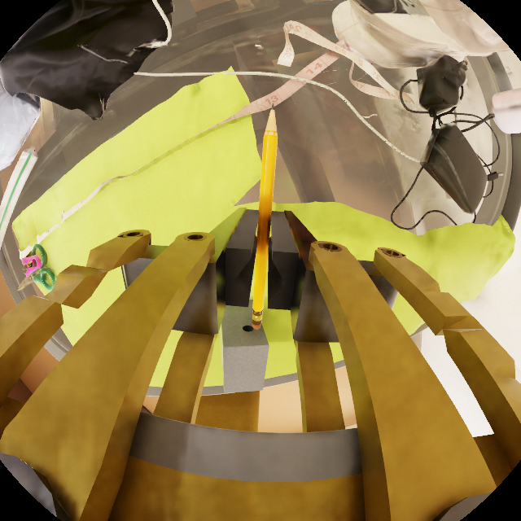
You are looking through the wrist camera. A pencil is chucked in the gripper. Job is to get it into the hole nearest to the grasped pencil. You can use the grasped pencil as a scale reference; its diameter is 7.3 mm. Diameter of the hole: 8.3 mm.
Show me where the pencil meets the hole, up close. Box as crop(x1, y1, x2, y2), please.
crop(200, 260, 300, 360)
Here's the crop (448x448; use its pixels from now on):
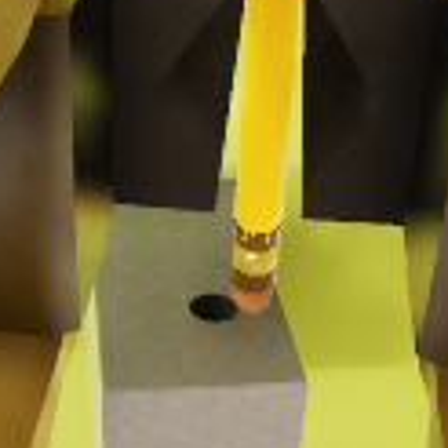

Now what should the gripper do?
Tilt the pencil's back end 7.5 degrees away from the viewer, pivoting on its leading end. Move the pencil 6 mm to the left and 2 mm away from the viewer. Then slide it straight in.
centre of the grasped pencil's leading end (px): (251, 303)
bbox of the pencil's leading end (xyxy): [233, 291, 270, 316]
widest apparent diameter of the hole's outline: 50 px
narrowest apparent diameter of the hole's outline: 29 px
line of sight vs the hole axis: 53.9 degrees
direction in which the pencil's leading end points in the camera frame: [-0.06, 0.90, 0.44]
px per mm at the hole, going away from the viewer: 3.5
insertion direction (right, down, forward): [-0.08, 0.94, 0.32]
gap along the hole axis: 3 mm
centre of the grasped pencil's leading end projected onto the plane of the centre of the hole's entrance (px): (250, 318)
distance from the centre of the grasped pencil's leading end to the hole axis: 7 mm
